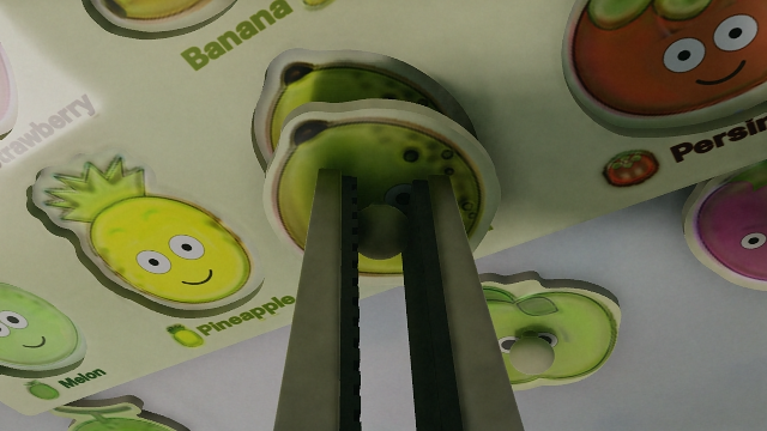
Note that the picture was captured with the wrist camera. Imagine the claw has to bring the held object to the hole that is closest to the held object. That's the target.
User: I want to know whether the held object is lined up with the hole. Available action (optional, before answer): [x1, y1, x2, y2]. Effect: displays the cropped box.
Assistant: [220, 0, 650, 430]
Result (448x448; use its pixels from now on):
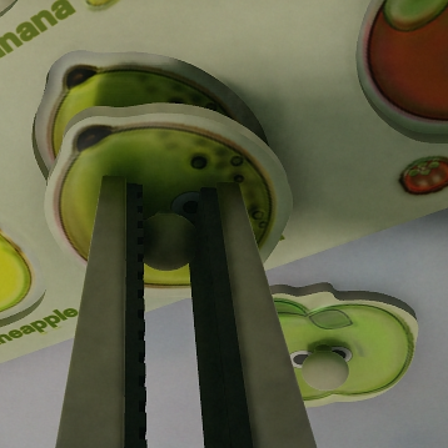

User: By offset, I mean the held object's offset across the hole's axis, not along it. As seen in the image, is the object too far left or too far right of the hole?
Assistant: Too far right

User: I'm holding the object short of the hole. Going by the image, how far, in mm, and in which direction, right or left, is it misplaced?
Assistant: 5.2 mm, right

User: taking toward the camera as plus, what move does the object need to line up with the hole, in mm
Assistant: +2.1 mm

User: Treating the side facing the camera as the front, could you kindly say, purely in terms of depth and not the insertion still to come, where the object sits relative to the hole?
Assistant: Behind it

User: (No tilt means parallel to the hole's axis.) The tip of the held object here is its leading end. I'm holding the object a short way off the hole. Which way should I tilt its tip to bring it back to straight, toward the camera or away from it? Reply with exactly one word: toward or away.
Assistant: toward
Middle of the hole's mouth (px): (148, 157)
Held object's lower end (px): (166, 206)
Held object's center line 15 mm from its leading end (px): (168, 258)
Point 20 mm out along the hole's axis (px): (138, 220)
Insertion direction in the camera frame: [0.08, -0.69, 0.71]

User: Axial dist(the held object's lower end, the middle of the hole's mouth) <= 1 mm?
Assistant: No
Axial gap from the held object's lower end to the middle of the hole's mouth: 1.25 cm
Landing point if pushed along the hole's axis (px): (171, 167)
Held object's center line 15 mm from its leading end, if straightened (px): (159, 259)
